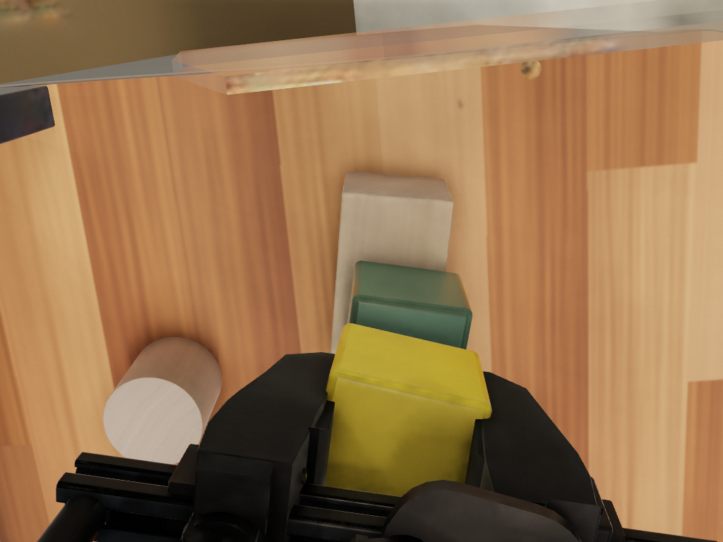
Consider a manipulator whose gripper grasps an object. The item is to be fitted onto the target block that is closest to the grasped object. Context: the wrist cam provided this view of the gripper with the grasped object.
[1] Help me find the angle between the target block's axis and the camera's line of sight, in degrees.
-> 23
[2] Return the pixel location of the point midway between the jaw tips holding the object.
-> (398, 410)
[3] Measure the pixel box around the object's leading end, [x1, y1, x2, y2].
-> [317, 319, 480, 471]
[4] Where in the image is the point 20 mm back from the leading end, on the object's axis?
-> (395, 436)
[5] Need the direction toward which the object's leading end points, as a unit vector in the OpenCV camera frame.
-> [0.06, -0.22, 0.97]
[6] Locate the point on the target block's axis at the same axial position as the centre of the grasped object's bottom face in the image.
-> (407, 397)
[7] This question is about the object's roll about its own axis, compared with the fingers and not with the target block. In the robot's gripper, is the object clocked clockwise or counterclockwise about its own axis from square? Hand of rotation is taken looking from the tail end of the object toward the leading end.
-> Clockwise
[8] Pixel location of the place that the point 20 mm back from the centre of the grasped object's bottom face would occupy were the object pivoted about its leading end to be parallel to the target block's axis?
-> (400, 444)
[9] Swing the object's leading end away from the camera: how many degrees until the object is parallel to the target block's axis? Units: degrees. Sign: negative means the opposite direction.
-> -5
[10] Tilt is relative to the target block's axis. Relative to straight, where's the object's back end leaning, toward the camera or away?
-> It's leaning toward the camera.
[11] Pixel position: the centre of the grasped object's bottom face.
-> (397, 397)
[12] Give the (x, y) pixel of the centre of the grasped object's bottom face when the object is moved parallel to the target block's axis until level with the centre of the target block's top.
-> (395, 359)
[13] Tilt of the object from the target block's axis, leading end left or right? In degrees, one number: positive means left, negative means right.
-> -2
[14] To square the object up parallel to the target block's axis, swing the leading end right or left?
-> Left
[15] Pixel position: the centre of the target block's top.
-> (404, 360)
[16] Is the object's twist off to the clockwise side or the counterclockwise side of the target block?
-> clockwise
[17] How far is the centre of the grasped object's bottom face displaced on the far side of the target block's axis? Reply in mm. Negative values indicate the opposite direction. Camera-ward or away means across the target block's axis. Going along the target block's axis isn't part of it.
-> -0.3
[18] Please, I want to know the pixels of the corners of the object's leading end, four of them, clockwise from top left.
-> (345, 319), (480, 351), (448, 471), (317, 441)
